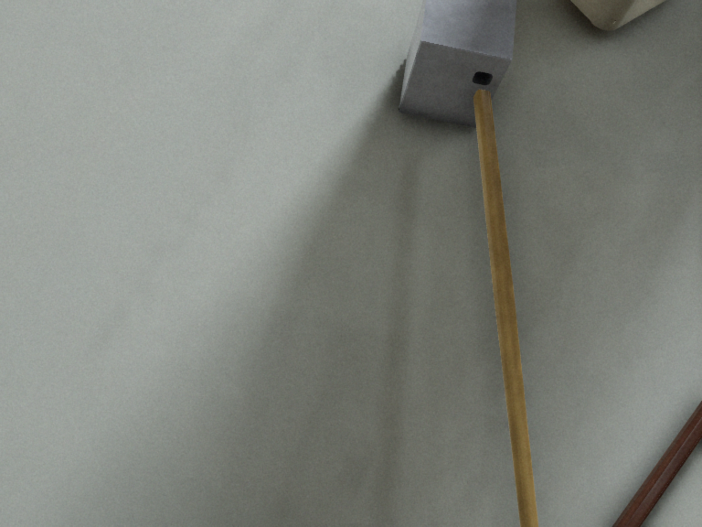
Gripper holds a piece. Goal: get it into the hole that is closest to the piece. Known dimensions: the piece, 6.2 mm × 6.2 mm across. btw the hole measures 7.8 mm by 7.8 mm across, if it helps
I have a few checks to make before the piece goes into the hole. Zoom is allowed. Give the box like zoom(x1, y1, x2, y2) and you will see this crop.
zoom(430, 40, 540, 150)
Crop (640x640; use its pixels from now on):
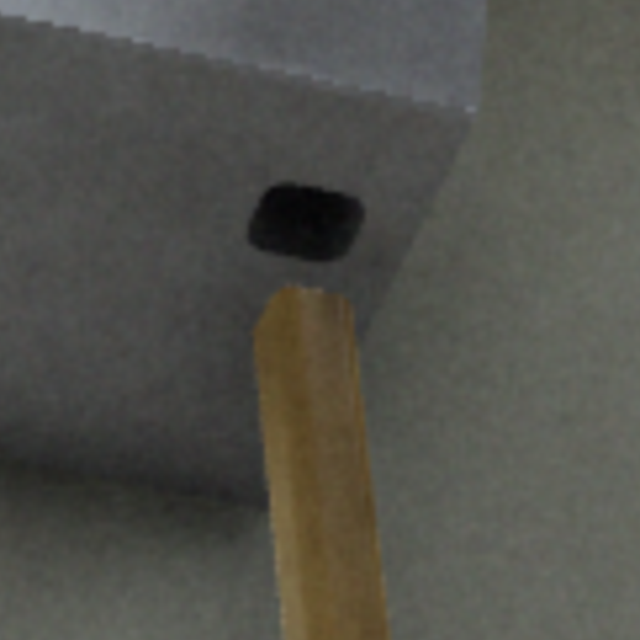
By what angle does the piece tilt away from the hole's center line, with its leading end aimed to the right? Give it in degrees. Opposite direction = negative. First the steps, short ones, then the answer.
Leading end at (301,313)
20 mm back along its center line: (324,529)
If it were straight, that would be at (279,543)
The difference has a component of 43.6 px to the right
At about 14.45 px/mm, that's 43.6 / 14.45 = 3.0 mm
Its back end leans asin(3.0 / 20) = 9° that way, so its leading end points to the left
So: -9
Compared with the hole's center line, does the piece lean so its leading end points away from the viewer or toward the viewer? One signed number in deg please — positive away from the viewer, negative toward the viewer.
4
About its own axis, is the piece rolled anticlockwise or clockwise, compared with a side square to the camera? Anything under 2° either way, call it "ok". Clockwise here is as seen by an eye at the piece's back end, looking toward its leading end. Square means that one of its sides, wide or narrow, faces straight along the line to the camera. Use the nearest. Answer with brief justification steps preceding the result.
Across its leading end, its midline runs from (260,306) to (341,319)
Square to the camera, that would run from (258,320) to (344,306)
So it's rolled about 26° clockwise
So: Clockwise
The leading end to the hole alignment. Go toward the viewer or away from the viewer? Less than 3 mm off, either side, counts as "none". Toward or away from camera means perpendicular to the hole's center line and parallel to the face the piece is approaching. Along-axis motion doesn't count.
none
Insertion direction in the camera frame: [0.15, -0.91, 0.39]
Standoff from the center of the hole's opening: 8.5 mm
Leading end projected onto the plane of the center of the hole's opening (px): (309,218)
